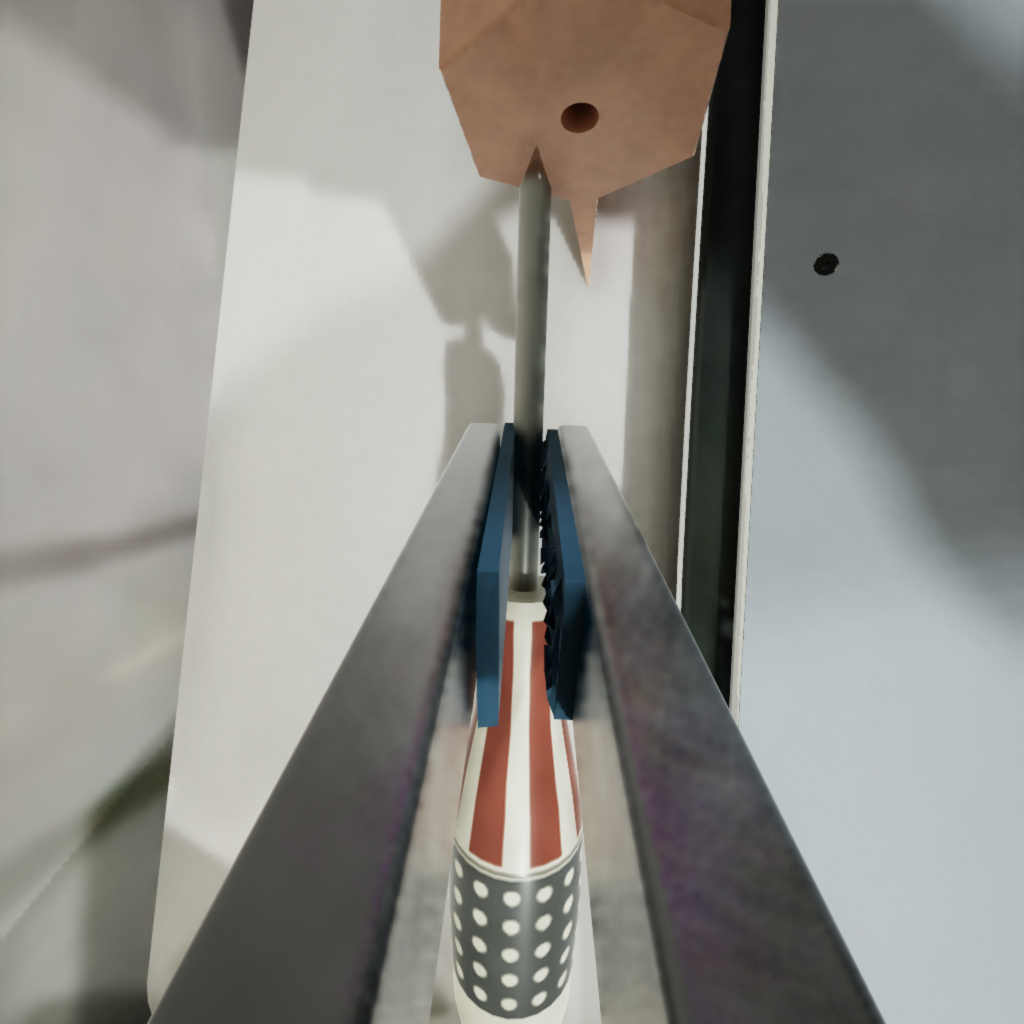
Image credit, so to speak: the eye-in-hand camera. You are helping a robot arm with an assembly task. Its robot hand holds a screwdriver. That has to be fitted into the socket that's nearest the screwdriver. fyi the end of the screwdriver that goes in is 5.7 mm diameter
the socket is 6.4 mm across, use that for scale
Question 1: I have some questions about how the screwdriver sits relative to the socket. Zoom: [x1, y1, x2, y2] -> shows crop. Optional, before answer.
[360, 60, 620, 320]
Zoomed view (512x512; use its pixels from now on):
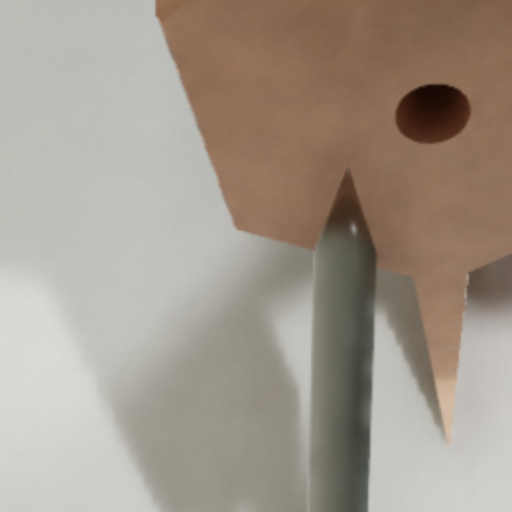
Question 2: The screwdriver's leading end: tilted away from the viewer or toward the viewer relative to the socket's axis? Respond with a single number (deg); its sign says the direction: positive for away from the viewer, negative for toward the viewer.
-9.0
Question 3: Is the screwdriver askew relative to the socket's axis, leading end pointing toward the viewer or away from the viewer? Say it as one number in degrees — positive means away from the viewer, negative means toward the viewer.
-9.0
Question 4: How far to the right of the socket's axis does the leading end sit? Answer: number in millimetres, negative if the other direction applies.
-7.1
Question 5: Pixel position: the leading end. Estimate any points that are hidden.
[348, 165]
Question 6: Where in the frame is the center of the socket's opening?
[432, 114]
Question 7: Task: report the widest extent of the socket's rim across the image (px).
76 px
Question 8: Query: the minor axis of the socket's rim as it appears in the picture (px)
59 px
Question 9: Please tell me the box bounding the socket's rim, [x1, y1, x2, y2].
[394, 84, 470, 143]
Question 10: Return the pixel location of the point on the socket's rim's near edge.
[435, 83]
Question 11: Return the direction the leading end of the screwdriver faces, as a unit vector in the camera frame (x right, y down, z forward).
[0.03, -0.98, -0.19]
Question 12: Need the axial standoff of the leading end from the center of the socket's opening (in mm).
4.3 mm
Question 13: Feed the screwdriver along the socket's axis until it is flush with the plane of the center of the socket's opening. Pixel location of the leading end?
[349, 114]
